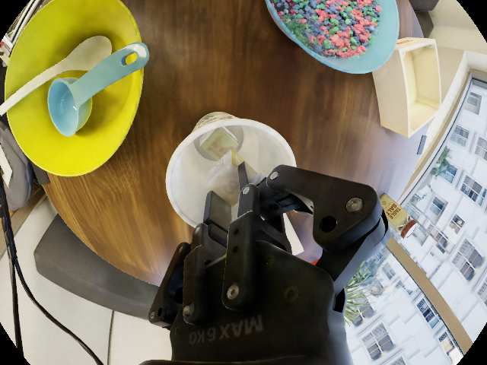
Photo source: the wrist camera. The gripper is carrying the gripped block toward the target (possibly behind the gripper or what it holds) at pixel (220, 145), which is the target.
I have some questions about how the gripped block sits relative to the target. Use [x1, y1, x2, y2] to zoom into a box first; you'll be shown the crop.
[180, 100, 290, 210]
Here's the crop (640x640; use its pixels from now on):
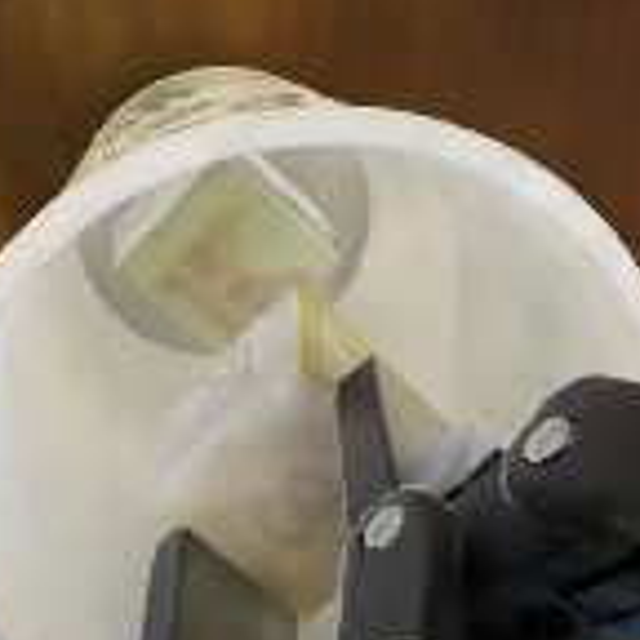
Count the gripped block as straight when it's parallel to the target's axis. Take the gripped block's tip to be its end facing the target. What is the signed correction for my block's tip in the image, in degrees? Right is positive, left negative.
-9°
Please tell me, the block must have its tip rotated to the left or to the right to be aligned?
To the left.
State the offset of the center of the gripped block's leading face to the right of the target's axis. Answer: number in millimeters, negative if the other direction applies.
3
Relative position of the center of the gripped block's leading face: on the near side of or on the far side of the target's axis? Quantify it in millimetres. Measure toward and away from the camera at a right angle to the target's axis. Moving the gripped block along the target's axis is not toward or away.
13 mm to the far side
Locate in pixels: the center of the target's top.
[232, 264]
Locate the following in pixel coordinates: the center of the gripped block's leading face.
[299, 403]
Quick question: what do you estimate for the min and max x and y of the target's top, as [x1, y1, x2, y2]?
[110, 145, 352, 374]
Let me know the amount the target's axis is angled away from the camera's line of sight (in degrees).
20
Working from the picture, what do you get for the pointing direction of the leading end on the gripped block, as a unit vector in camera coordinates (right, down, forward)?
[-0.06, -0.52, 0.85]
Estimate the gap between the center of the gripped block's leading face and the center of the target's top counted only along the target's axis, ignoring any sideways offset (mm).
33
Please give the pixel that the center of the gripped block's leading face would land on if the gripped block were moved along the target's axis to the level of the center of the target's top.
[269, 322]
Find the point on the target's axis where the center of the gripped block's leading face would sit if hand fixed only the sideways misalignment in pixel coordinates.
[256, 338]
